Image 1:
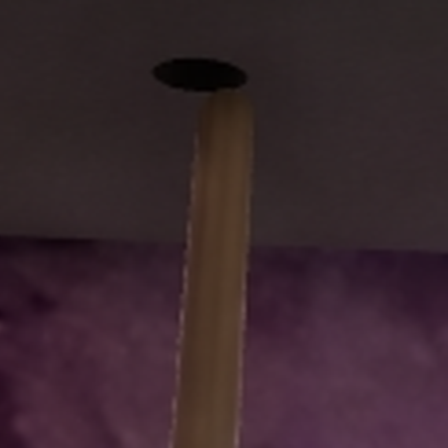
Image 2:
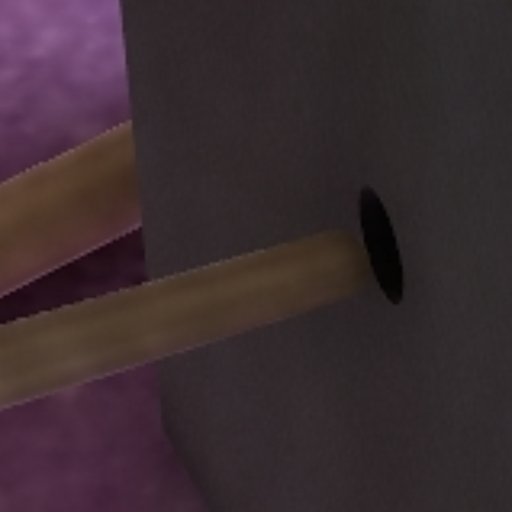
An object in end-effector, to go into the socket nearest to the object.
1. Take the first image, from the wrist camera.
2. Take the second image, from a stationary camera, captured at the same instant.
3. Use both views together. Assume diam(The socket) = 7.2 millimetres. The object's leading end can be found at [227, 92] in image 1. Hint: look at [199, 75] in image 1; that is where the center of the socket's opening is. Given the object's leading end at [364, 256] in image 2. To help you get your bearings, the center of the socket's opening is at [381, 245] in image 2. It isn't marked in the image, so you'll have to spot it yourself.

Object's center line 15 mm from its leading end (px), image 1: [214, 292]
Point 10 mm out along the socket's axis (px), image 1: [188, 204]
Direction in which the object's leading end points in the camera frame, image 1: [0.08, -0.99, 0.13]
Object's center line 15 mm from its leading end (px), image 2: [124, 329]
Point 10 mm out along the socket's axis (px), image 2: [222, 290]
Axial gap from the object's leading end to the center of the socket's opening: 1.9 mm
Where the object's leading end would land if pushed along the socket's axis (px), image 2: [395, 247]
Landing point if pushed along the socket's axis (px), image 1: [229, 68]
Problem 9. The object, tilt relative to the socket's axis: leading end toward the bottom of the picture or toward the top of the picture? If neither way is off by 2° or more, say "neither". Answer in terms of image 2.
neither
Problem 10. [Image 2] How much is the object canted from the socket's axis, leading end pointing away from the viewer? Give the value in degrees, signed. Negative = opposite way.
1
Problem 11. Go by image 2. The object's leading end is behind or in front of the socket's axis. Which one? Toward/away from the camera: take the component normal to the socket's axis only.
In front
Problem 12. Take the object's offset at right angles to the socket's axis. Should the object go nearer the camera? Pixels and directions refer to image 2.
No
